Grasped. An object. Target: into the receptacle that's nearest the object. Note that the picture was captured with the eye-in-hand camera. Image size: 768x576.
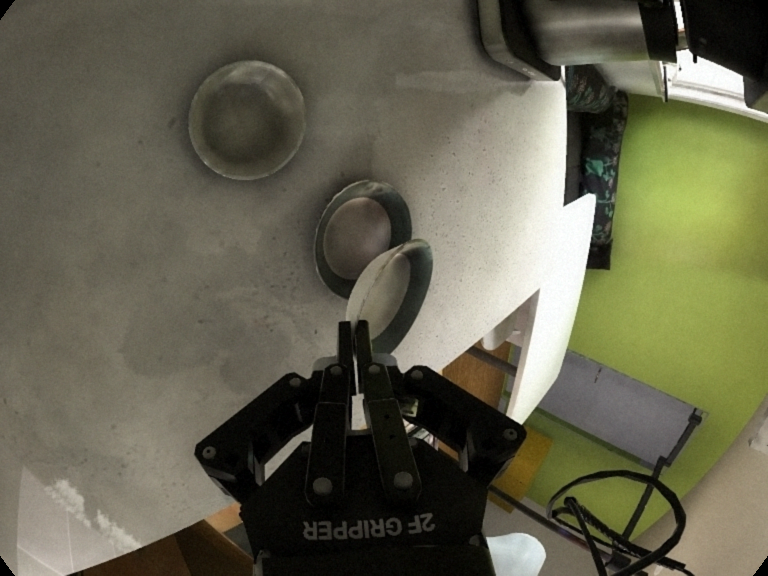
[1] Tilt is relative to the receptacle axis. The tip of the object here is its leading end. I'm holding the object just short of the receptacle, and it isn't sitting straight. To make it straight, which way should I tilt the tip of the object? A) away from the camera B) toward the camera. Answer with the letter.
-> A

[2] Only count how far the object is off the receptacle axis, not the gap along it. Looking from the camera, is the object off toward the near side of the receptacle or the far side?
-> Near side

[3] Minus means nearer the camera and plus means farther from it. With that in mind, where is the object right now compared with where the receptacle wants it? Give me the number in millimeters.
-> -3 mm

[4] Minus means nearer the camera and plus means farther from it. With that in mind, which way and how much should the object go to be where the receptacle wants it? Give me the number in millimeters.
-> +3 mm

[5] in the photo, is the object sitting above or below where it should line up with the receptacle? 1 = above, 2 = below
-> 2

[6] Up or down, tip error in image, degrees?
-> Up 2°

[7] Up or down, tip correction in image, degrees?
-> Down 2°

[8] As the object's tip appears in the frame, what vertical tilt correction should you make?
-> Tip tilted down
